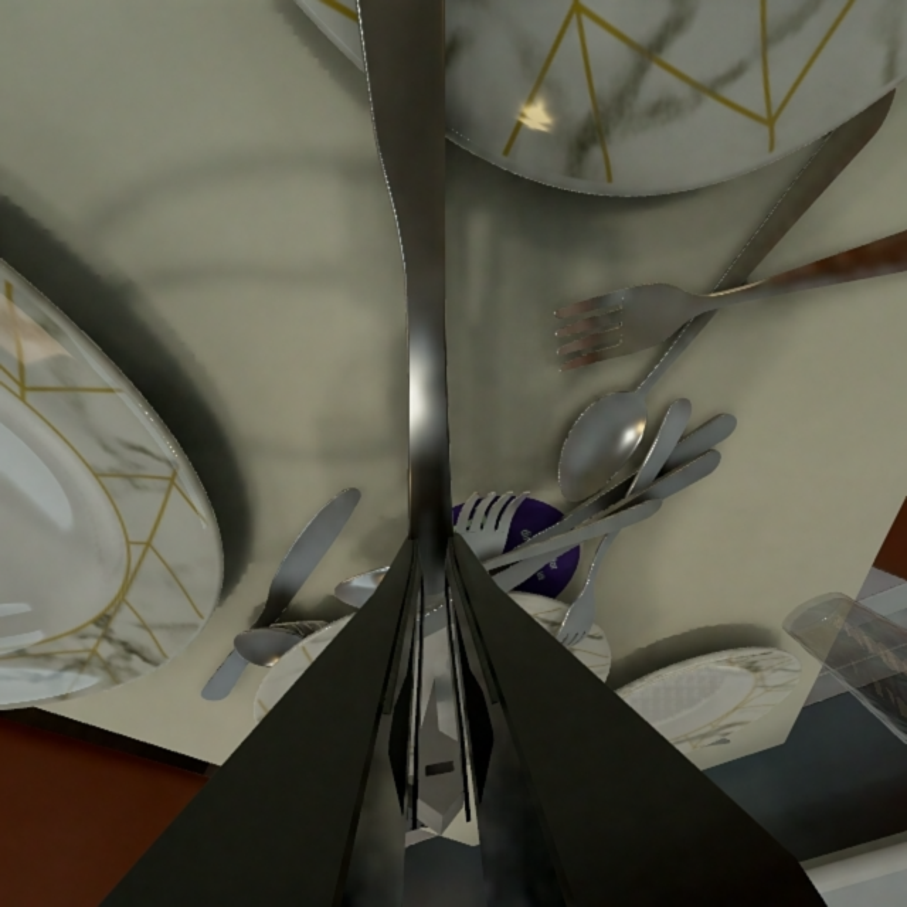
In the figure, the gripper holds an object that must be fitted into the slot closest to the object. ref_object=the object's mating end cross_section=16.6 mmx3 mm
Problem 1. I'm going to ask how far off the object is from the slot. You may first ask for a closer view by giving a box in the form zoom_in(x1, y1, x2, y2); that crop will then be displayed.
zoom_in(230, 440, 650, 860)
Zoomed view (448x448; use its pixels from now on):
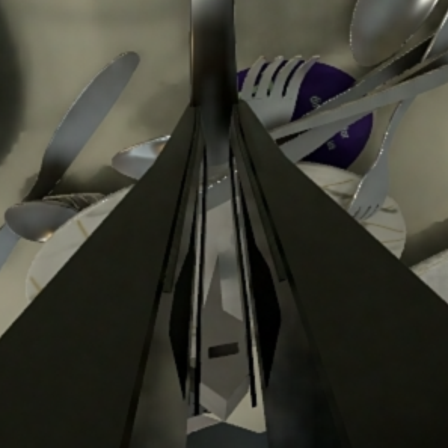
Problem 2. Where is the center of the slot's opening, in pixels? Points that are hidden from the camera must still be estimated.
x=223, y=350
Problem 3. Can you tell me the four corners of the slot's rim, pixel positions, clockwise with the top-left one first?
x=207, y=347, x=238, y=341, x=239, y=353, x=208, y=359
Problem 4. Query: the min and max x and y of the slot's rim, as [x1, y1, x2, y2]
[207, 341, 239, 359]
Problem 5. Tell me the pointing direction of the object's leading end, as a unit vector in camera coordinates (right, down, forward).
[0.00, 0.94, 0.35]
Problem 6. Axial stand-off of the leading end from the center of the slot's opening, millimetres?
Unclear when looking along the axis: probably 145 to 171 mm. A side view would settle it.
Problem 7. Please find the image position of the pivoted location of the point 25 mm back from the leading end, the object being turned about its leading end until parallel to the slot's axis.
x=217, y=109
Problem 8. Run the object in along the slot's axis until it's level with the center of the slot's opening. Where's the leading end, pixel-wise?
x=213, y=336
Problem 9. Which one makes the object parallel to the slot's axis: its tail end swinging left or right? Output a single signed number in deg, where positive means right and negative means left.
3
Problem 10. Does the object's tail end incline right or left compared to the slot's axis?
Left
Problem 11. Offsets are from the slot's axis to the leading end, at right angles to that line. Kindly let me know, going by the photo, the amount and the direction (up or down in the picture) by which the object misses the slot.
Up, 5 mm
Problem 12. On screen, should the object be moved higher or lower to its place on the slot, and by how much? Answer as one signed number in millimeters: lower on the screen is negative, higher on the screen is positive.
-5 mm
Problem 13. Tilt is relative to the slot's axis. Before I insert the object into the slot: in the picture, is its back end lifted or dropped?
Lifted
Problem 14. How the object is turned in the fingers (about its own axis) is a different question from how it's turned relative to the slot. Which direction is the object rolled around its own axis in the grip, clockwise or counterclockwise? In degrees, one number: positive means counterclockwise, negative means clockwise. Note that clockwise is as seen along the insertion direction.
2
